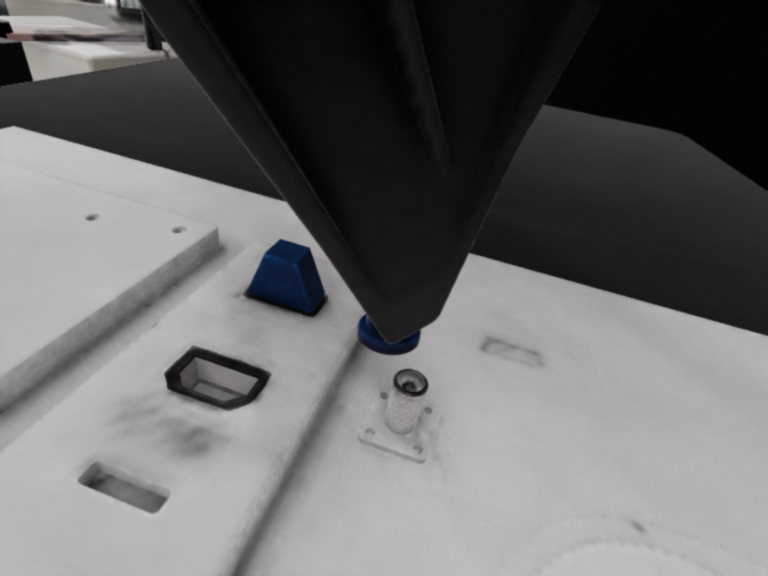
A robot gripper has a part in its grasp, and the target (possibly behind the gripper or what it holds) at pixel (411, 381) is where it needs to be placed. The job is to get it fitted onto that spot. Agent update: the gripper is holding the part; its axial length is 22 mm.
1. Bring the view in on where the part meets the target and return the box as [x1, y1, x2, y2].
[300, 290, 480, 470]
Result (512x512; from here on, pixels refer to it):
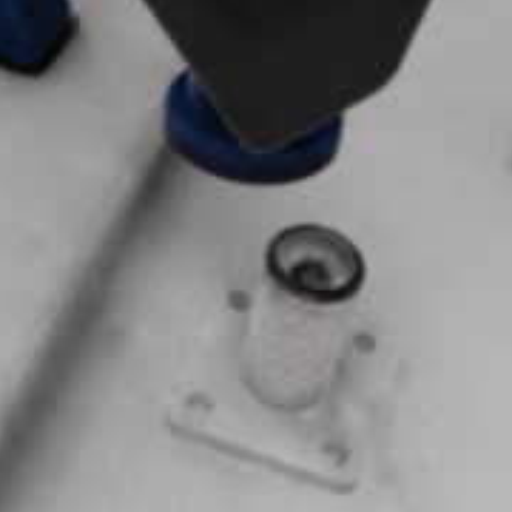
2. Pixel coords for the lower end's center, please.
(250, 134)
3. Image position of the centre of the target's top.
(316, 259)
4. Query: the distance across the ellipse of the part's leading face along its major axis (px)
178 px
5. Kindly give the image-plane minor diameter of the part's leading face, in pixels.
99 px
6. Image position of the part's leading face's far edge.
(265, 89)
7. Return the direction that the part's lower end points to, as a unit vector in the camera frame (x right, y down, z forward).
[-0.12, 0.88, 0.46]
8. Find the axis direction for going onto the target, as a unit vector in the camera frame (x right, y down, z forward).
[-0.15, 0.80, 0.58]
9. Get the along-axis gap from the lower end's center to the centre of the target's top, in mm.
9.1 mm
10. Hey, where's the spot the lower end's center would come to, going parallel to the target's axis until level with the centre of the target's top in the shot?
(234, 212)
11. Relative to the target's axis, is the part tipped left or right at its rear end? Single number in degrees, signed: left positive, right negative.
3
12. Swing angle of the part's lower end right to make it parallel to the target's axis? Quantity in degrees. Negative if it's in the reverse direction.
-3
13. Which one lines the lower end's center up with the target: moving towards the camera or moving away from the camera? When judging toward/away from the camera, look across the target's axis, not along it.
towards
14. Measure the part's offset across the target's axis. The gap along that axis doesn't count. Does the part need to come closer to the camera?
Yes.
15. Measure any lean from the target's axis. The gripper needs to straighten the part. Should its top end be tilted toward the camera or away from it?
toward
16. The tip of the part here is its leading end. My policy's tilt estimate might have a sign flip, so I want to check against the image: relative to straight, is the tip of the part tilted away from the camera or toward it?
The tip is tilted toward the camera.
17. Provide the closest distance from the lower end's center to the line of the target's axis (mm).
8.2 mm
